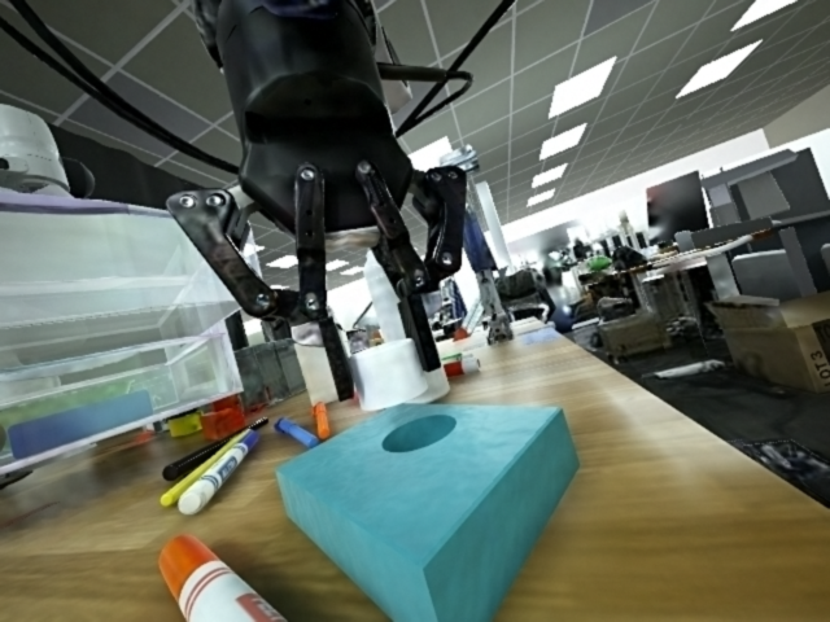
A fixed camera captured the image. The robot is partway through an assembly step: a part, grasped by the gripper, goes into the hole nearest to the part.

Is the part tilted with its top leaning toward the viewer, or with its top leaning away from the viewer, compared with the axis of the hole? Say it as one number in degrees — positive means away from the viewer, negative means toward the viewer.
0

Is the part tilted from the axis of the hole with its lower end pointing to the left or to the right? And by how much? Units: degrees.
left, 1 degree

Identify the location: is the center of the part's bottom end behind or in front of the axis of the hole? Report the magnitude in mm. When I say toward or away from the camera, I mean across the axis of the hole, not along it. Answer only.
behind, 8 mm

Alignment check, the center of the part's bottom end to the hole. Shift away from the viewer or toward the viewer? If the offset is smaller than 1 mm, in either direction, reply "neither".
toward
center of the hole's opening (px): (419, 431)
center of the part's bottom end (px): (394, 396)
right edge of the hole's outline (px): (455, 418)
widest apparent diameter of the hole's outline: 78 px
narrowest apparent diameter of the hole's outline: 29 px
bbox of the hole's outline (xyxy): [382, 414, 456, 452]
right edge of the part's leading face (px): (427, 386)
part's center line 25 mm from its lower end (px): (381, 348)
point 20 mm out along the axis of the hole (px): (407, 390)
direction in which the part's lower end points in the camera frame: [0.28, 0.96, -0.05]

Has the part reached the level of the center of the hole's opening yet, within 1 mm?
no
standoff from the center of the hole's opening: 17 mm
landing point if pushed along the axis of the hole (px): (404, 430)
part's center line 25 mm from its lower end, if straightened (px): (380, 348)
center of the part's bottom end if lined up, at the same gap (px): (408, 396)
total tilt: 1 degree
